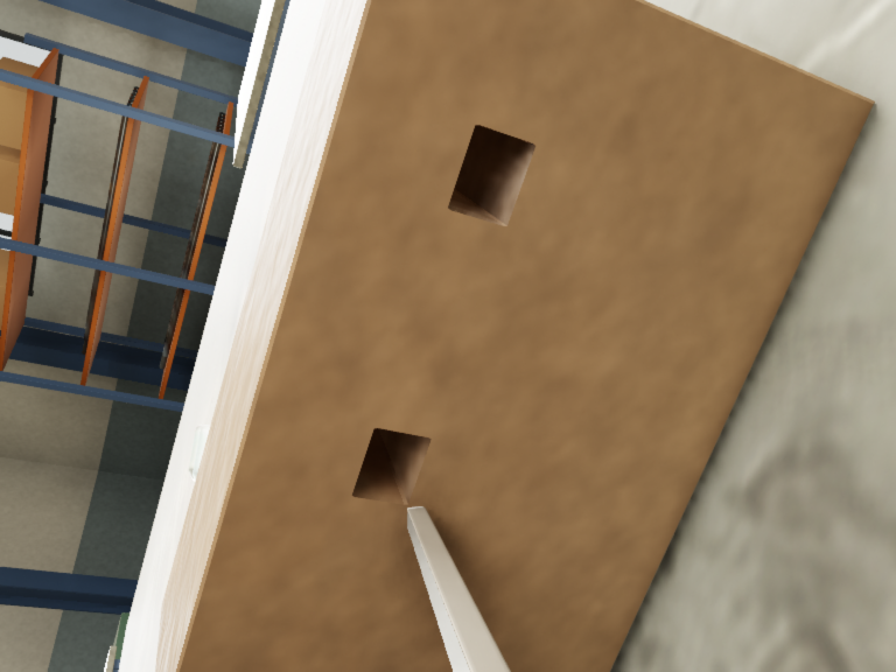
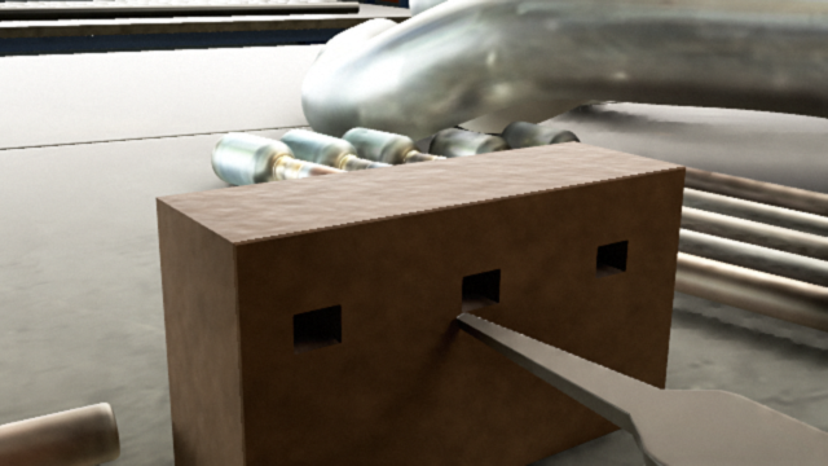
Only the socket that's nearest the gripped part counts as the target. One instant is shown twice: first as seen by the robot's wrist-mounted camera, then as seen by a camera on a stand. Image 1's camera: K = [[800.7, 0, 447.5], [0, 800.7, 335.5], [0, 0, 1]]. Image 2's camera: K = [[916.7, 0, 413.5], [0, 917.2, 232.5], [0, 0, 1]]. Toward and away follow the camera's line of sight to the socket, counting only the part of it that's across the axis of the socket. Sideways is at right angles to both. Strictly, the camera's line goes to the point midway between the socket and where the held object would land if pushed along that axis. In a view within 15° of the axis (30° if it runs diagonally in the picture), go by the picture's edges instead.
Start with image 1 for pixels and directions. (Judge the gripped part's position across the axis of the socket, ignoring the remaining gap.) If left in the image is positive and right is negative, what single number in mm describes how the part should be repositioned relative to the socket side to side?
+1 mm
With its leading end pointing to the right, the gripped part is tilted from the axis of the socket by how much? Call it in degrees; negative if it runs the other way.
0
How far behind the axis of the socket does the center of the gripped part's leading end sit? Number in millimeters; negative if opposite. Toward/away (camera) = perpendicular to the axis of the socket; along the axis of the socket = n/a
8
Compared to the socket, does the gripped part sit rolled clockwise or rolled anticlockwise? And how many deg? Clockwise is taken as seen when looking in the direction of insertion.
anticlockwise, 17 degrees
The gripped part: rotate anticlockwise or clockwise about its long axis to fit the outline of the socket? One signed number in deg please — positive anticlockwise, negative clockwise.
-17
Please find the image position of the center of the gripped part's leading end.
(414, 513)
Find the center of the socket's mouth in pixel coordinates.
(391, 467)
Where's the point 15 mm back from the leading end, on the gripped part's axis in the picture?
(443, 583)
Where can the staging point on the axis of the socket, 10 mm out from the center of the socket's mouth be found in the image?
(407, 509)
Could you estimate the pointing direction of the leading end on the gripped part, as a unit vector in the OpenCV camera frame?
[-0.26, -0.34, 0.90]
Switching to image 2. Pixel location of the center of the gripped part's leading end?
(460, 319)
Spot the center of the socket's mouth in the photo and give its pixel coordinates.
(481, 290)
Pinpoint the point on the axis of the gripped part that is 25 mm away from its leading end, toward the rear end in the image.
(543, 360)
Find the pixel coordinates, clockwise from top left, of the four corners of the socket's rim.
(462, 277), (500, 268), (499, 303), (461, 312)
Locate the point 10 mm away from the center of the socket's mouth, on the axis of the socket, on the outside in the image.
(512, 304)
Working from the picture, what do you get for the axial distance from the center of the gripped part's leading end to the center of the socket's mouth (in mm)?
1 mm
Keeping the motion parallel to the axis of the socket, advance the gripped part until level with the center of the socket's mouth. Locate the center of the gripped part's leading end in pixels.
(458, 318)
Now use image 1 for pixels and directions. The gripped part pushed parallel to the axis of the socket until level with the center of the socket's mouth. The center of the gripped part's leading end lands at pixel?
(413, 511)
